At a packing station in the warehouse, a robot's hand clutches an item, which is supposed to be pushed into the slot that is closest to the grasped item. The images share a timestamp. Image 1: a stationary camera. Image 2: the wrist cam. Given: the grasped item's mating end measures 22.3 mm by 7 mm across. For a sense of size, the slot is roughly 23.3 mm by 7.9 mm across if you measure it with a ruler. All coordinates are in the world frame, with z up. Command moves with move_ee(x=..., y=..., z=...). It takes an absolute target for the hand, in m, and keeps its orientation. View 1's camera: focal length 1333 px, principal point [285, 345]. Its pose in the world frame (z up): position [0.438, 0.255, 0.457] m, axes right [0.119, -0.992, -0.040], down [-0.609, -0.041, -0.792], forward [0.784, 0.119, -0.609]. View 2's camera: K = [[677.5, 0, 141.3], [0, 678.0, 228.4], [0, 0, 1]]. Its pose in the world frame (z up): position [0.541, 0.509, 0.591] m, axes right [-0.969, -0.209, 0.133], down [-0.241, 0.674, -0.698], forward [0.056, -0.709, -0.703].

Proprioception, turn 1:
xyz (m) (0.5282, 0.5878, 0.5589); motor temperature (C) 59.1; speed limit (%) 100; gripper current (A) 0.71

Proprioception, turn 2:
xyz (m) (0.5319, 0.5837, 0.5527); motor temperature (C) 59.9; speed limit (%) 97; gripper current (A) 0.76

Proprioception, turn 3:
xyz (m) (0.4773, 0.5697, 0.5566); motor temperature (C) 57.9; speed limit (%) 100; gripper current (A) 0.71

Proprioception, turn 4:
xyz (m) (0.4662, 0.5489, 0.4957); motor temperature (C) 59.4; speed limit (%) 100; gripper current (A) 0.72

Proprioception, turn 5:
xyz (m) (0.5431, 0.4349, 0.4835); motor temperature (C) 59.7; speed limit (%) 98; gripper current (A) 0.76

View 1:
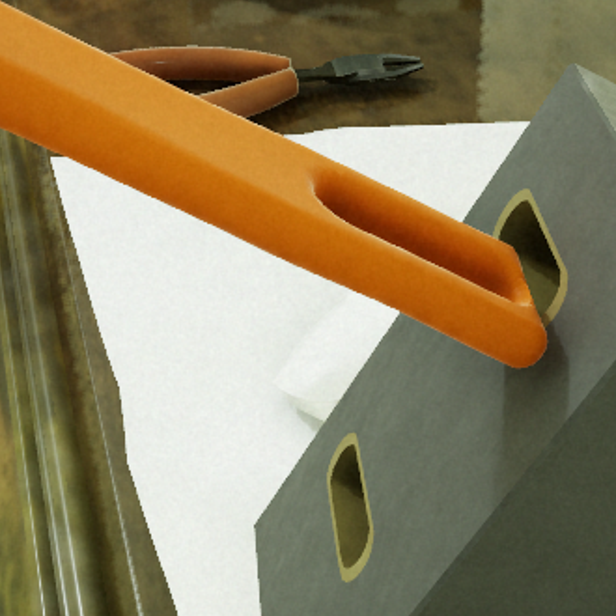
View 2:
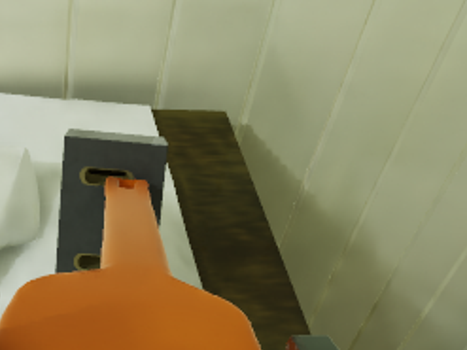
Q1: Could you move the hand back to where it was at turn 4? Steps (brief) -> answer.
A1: Now at (0.5431, 0.4349, 0.4835)
Move by (-0.0769, 0.1140, 0.0122)
x: 0.5431 - 0.0769 = 0.4662
y: 0.4349 + 0.1140 = 0.5489
z: 0.4835 + 0.0122 = 0.4957
=> move_ee(x=0.4662, y=0.5489, z=0.4957)
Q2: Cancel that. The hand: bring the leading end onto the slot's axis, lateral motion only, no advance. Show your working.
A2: Now at (0.5431, 0.4349, 0.4835)
Move by (0.0108, 0.0010, 0.0014)
x: 0.5431 + 0.0108 = 0.5539
y: 0.4349 + 0.0010 = 0.4359
z: 0.4835 + 0.0014 = 0.4849
=> move_ee(x=0.5539, y=0.4359, z=0.4849)
